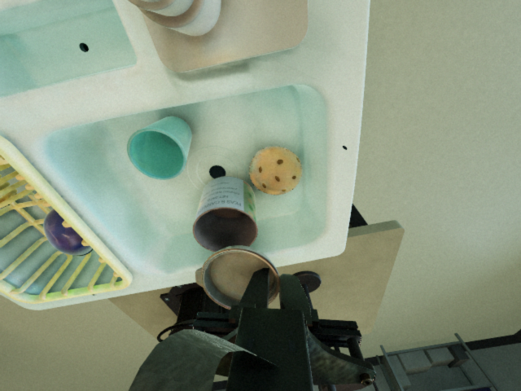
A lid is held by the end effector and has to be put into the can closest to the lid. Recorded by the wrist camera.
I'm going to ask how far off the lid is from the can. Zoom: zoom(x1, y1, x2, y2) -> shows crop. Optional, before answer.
zoom(120, 160, 290, 330)
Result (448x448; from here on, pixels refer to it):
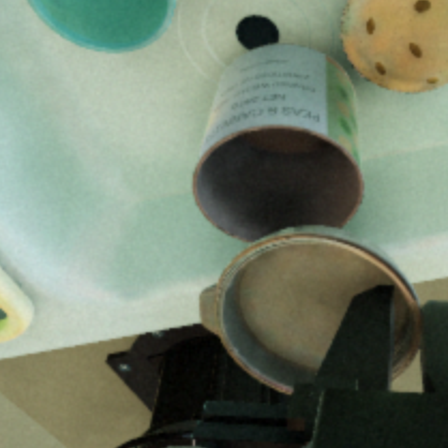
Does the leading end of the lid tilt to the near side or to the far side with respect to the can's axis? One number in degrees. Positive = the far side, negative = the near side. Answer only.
13.8
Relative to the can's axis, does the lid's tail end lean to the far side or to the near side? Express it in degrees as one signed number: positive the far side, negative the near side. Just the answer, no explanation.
-13.8
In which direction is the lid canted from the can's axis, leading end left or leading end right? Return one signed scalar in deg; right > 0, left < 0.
10.6
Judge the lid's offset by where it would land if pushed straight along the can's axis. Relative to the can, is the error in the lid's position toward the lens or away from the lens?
Away from the lens
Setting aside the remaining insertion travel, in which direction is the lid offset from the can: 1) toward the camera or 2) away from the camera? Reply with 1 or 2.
2
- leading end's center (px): [321, 302]
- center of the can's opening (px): [279, 191]
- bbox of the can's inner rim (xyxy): [197, 129, 359, 243]
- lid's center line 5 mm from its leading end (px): [318, 313]
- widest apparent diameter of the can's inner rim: 162 px
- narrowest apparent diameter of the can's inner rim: 114 px
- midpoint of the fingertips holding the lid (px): [407, 318]
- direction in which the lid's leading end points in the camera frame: [0.08, -0.36, 0.93]
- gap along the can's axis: 40.9 mm
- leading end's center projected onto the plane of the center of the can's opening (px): [320, 206]
